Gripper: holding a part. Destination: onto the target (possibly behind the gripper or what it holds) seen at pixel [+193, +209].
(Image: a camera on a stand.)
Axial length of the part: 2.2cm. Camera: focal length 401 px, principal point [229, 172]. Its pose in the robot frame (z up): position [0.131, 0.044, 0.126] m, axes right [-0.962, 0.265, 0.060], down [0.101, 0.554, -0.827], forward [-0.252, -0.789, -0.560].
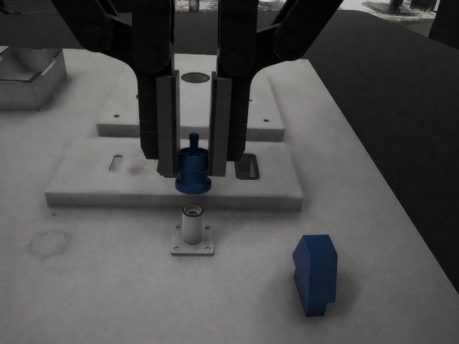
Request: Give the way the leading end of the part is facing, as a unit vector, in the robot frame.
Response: [0.05, 0.24, -0.97]
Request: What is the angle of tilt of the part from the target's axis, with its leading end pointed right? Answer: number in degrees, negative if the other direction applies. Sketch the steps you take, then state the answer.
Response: Leading end at [193, 187]
20 mm back along its center line: [194, 139]
If it were straight, that would be at [193, 144]
The difference has a component of 0.3 px right
At about 2.66 px/mm, that's 0.3 / 2.66 = 0.1 mm
Its top leans asin(0.1 / 20) = 0° that way
Final answer: 0
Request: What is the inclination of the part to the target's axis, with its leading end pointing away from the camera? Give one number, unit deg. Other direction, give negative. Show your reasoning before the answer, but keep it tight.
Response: If it were straight, the part would be seen about 53° from end-on
It's seen about 68° from end-on
Its top leans 68 - 53 = 15° away from the camera, so its leading end points toward the camera
Final answer: -15
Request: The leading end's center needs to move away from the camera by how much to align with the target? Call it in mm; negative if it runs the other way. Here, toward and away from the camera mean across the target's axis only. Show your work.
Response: Leading end at [193, 187], target at [193, 209]
Gap along the axis ≈ 6.3 mm
Pushed straight on, it lands at [193, 200]
Its miss has a component of 8.9 px away from the camera
Scale that way ≈ 1.56 px/mm
Offset = 8.9 / 1.56 = 5.7 mm
Final answer: -5.7
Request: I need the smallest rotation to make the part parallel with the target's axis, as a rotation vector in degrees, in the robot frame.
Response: [-14, 3, 0]
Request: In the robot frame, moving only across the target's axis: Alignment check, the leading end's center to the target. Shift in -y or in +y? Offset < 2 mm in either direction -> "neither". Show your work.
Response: Move right ≈ 0.0 mm, along [-0.98, 0.20, 0.00]
Move away from the camera ≈ -5.7 mm, along [-0.20, -0.98, 0.00]
y: 0.0 × 0.2 + -5.7 × -0.98 = 5.6 mm
Final answer: +y
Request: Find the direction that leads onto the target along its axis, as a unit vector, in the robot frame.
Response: [0.00, 0.00, -1.00]
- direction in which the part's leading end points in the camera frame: [-0.05, 0.94, 0.34]
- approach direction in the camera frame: [-0.06, 0.83, 0.56]
